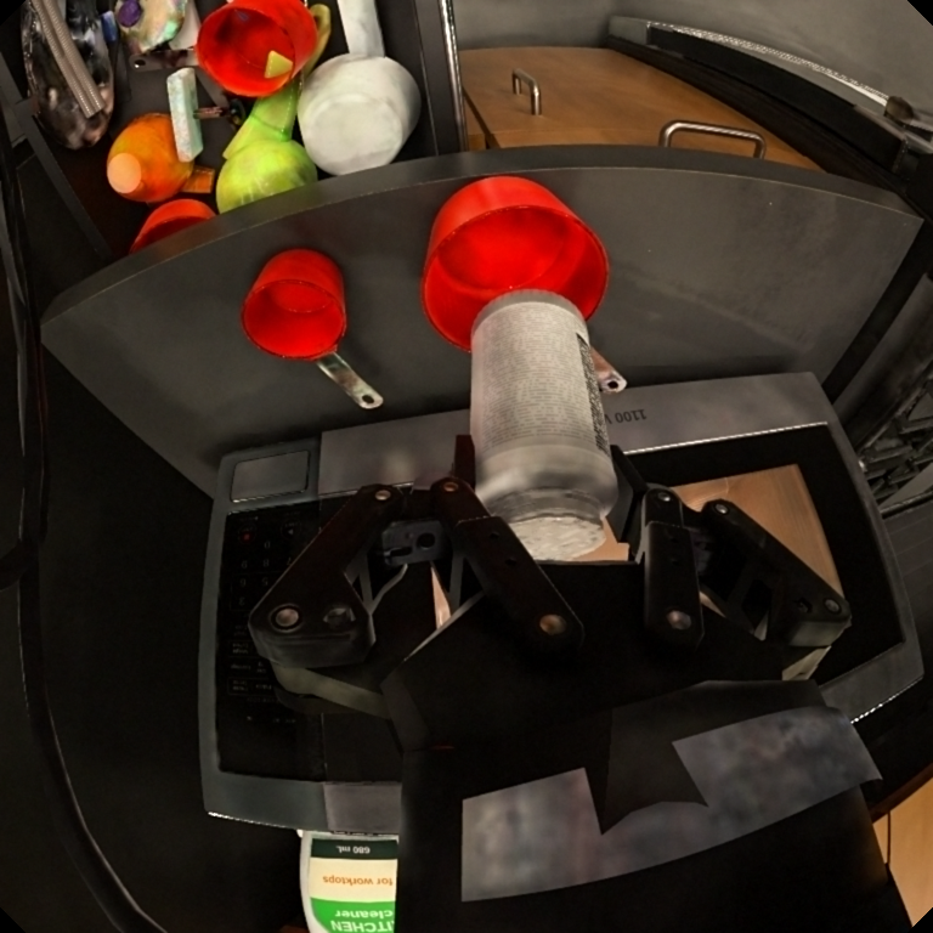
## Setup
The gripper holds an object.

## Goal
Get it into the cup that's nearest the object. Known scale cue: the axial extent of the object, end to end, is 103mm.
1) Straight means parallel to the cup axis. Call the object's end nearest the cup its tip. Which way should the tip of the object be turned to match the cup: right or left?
Left
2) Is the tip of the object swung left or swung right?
It's swung right.
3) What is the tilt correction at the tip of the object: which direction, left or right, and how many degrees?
Left, 7°
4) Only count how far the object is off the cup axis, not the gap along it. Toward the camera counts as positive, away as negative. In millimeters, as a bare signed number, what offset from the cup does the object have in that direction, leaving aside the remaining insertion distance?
-8
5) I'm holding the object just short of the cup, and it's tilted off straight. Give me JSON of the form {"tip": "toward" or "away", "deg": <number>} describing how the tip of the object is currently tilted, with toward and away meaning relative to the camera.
{"tip": "away", "deg": 4}
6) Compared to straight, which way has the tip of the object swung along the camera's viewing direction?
Away from the camera
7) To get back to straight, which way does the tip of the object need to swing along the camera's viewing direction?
Toward the camera
